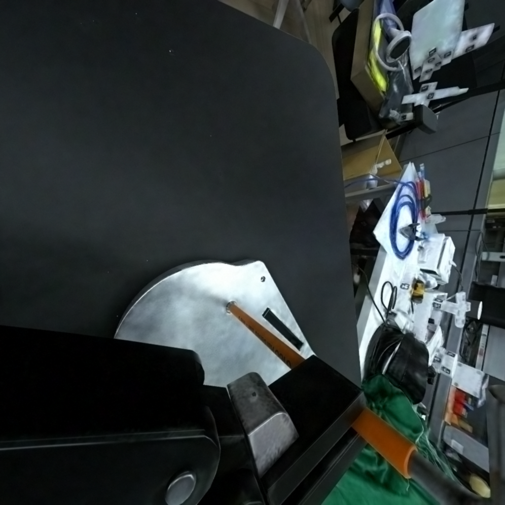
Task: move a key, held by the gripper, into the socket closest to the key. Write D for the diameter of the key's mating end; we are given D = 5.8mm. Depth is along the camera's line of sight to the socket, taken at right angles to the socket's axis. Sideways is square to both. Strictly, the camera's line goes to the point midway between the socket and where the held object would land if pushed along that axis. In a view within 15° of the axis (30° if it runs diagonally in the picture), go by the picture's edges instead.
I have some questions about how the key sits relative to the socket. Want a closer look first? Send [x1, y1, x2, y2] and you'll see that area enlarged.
[190, 260, 290, 360]
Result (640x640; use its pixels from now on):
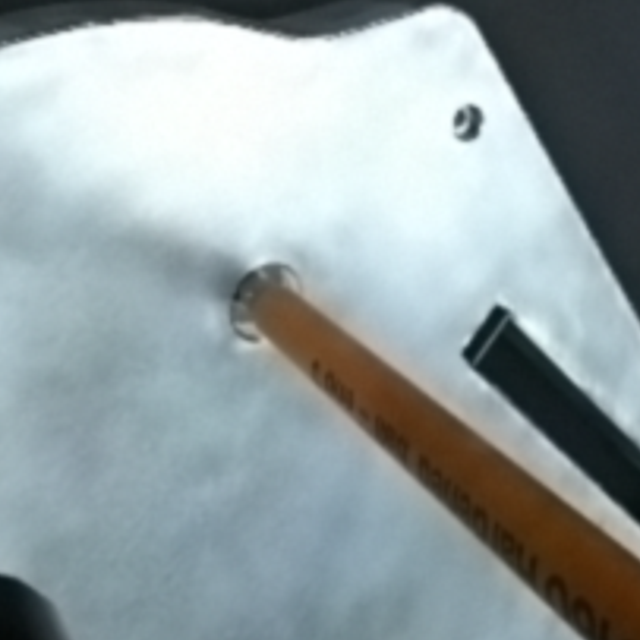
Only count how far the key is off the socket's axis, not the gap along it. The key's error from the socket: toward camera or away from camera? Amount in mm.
Toward camera, 4 mm.
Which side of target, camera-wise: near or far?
Near.
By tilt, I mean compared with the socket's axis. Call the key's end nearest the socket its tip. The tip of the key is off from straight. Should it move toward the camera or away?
toward
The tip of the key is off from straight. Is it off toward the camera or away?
away
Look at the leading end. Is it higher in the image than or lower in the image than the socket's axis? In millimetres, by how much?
0 mm
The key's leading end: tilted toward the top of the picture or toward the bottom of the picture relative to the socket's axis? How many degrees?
0 degrees
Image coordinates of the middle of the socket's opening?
x=266, y=302
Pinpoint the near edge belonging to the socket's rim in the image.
x=242, y=282
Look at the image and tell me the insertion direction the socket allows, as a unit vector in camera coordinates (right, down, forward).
[-0.53, -0.08, 0.84]
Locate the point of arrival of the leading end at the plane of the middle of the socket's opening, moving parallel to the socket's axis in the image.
x=249, y=288
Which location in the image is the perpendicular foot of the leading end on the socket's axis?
x=268, y=304
